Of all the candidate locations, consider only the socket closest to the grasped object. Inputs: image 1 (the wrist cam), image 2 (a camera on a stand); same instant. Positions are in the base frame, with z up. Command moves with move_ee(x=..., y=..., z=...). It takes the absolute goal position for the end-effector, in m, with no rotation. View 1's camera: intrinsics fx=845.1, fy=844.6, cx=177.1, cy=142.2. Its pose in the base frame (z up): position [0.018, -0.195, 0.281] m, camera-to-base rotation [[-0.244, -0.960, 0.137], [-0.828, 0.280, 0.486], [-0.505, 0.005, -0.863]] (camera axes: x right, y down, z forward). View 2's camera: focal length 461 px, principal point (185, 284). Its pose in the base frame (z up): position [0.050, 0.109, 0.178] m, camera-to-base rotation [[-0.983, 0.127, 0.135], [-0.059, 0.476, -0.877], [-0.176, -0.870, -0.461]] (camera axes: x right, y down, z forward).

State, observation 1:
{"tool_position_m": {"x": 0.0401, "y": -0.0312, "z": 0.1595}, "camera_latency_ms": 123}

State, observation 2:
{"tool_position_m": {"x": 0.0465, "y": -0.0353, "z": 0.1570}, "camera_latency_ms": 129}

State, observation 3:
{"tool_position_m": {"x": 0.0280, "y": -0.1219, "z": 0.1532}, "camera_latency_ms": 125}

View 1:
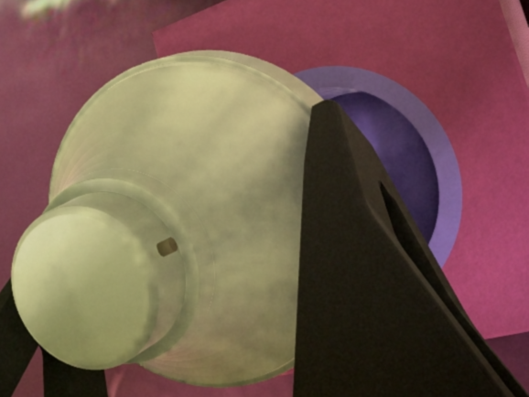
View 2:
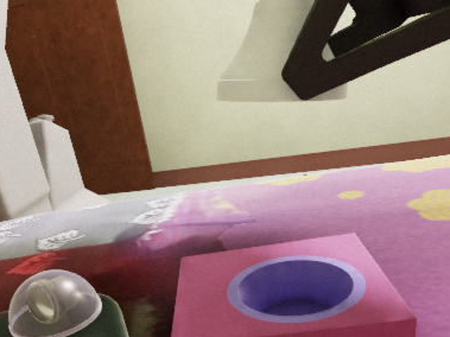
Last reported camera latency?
125 ms
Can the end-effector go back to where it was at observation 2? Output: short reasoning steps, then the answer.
Now at {"x": 0.0280, "y": -0.1219, "z": 0.1532}
Move by {"x": 0.0185, "y": 0.0866, "z": 0.0038}
x: 0.0280 + 0.0185 = 0.0465
y: -0.1219 + 0.0866 = -0.0353
z: 0.1532 + 0.0038 = 0.1570
=> move_ee(x=0.0465, y=-0.0353, z=0.1570)
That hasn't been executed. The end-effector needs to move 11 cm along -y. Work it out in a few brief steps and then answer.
Now at {"x": 0.0280, "y": -0.1219, "z": 0.1532}
Move by {"x": 0.0000, "y": -0.1100, "z": 0.0000}
x: 0.0280 + 0.0000 = 0.0280
y: -0.1219 - 0.1100 = -0.2319
z: 0.1532 + 0.0000 = 0.1532
=> move_ee(x=0.0280, y=-0.2319, z=0.1532)
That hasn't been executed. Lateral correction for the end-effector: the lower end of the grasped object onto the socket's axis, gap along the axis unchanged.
move_ee(x=0.0294, y=-0.1105, z=0.1532)
